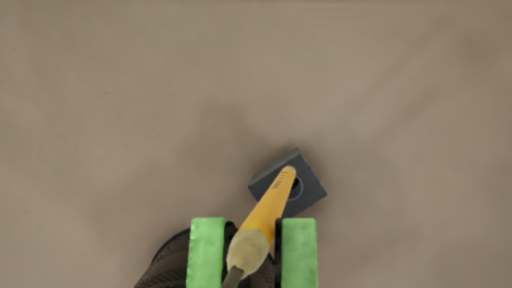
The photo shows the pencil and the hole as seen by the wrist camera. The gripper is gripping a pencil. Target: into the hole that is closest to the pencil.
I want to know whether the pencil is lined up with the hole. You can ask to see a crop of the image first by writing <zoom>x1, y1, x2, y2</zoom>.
<zoom>240, 120, 340, 220</zoom>
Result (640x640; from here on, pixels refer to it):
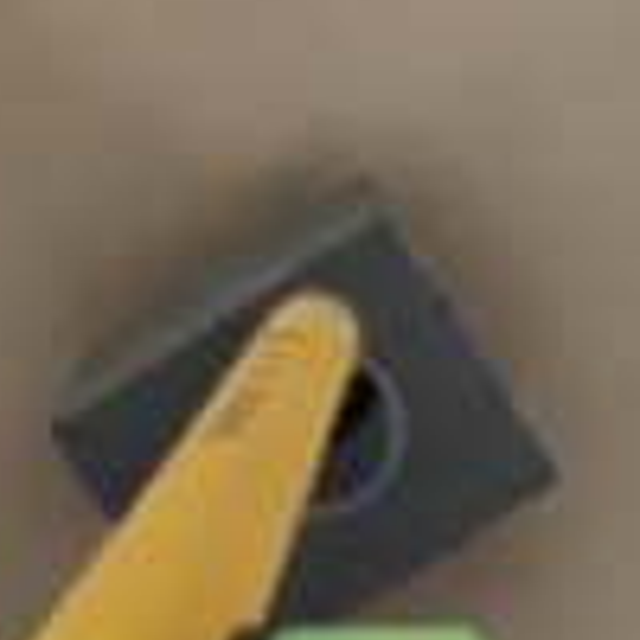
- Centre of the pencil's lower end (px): [315, 334]
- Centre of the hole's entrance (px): [314, 429]
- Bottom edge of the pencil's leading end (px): [314, 376]
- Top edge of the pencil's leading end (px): [315, 291]
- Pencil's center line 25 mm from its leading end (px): [298, 365]
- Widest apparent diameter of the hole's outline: 160 px
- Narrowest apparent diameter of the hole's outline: 155 px
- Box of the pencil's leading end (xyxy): [273, 291, 357, 376]
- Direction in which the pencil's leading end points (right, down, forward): [0.11, -0.03, 0.99]
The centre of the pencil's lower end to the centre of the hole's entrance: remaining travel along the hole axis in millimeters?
Hard to tell from nearly end-on: probably 0 to 13 mm. A look from the side would settle it.
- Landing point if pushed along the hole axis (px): [313, 322]
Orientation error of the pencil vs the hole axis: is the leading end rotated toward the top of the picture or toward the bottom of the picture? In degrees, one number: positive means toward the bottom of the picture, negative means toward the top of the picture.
+4
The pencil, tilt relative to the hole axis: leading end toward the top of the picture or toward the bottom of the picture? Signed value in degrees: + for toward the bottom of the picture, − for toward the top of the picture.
+4
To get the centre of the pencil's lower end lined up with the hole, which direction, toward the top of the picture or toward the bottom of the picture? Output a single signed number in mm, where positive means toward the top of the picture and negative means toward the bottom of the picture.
-8.7
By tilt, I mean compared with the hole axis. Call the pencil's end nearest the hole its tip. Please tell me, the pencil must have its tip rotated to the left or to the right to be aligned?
To the left.
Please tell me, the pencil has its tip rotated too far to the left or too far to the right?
Too far to the right.
